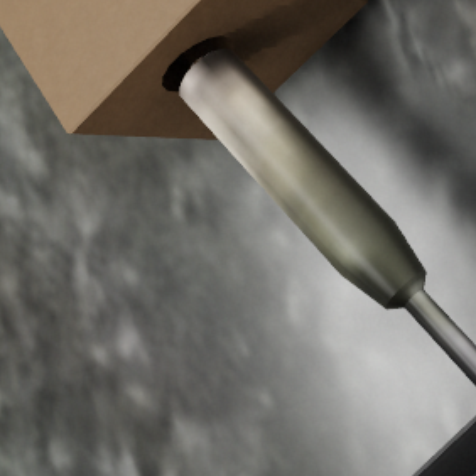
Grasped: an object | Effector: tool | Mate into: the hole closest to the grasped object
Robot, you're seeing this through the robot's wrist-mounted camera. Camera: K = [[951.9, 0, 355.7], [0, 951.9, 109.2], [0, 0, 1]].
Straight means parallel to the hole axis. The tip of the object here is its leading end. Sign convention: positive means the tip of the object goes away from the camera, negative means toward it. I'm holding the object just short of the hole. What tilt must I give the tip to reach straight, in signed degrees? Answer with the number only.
-3

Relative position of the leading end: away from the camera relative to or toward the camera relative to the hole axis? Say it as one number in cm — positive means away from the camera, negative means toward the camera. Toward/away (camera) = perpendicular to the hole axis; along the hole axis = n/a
0.00

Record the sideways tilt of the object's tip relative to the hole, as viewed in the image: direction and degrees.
Left, 7°

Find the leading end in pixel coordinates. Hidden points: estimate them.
[201, 68]

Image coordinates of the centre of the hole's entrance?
[198, 64]

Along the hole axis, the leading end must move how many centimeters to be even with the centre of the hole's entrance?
0.12 cm

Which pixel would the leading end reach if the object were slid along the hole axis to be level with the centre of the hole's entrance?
[198, 64]

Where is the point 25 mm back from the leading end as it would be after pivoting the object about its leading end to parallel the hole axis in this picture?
[270, 165]
